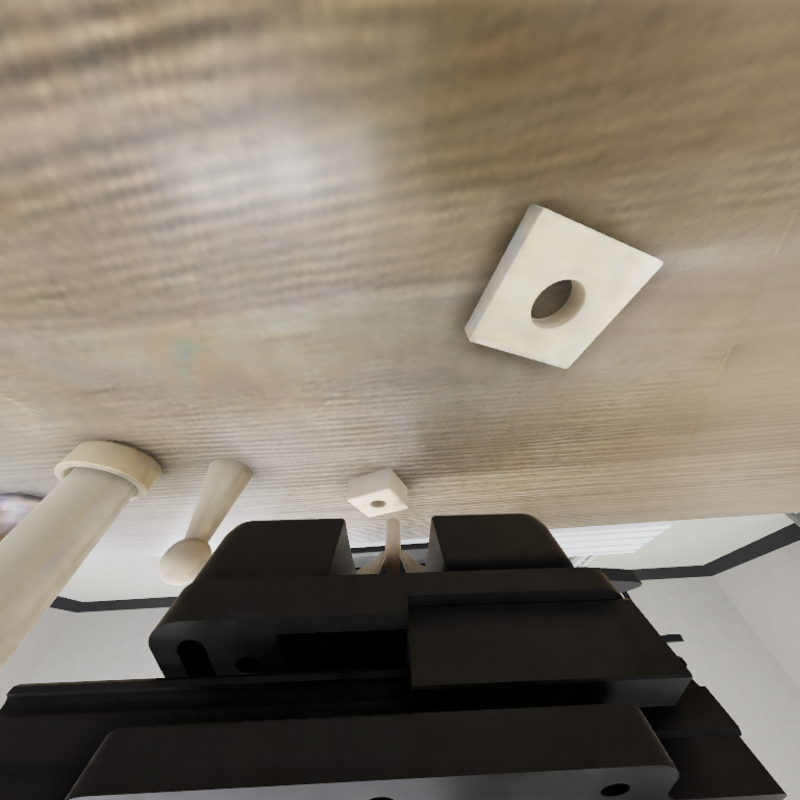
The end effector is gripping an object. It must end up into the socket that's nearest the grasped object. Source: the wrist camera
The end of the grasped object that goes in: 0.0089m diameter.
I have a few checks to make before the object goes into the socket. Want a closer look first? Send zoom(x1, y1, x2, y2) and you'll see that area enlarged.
zoom(310, 450, 440, 580)
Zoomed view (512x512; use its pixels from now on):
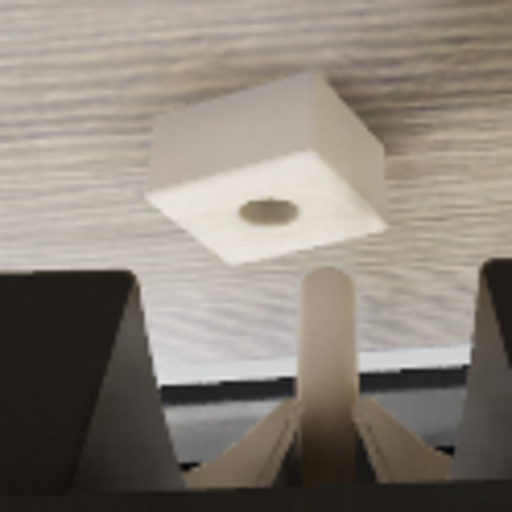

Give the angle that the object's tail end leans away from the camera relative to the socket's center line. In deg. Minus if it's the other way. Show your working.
If it were straight, the object would be seen about 67° from end-on
It's seen about 46° from end-on
Its tail end leans 67 - 46 = 21° toward the camera, so its leading end points away from the camera
Final answer: -21
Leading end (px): (326, 287)
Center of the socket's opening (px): (269, 214)
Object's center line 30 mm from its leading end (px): (326, 469)
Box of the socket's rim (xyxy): [239, 200, 299, 228]
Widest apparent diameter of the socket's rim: 60 px
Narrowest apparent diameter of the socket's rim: 28 px
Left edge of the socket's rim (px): (238, 214)

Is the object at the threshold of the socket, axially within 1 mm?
No
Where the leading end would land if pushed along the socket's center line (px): (326, 218)
